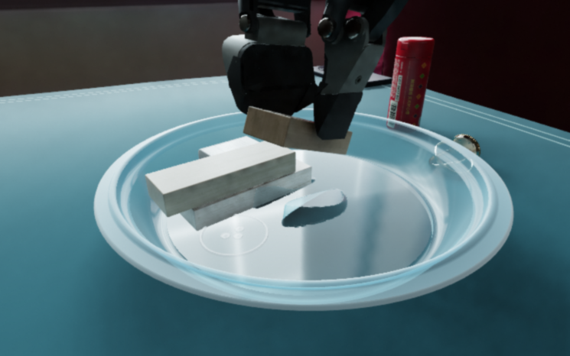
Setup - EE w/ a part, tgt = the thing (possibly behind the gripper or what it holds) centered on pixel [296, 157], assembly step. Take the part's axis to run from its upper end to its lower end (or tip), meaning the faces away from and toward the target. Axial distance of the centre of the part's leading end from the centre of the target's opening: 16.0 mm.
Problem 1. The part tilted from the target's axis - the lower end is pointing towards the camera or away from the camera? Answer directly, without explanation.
towards

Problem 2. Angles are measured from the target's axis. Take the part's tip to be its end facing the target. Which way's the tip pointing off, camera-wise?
Toward the camera.

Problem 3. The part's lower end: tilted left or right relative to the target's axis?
left

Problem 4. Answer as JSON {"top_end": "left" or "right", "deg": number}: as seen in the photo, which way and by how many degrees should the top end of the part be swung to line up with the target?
{"top_end": "left", "deg": 14}

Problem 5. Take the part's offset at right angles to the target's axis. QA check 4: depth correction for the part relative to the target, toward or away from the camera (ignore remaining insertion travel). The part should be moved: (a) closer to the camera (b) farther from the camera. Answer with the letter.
b

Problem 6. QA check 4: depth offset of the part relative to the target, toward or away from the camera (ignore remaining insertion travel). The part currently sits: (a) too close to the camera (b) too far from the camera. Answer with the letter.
a

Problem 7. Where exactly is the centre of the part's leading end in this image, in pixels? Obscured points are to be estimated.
[297, 144]

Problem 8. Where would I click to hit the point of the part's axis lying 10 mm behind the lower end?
[302, 127]

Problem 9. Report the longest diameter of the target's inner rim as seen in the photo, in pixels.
374 px

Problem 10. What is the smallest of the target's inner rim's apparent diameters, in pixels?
169 px

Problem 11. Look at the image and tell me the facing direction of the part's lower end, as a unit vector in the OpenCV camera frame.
[-0.25, 0.95, 0.18]

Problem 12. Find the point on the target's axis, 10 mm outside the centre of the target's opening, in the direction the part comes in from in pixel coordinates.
[297, 142]

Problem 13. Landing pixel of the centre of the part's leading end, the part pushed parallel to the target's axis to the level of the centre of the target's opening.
[297, 170]

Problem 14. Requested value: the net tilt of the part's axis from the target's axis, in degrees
22°
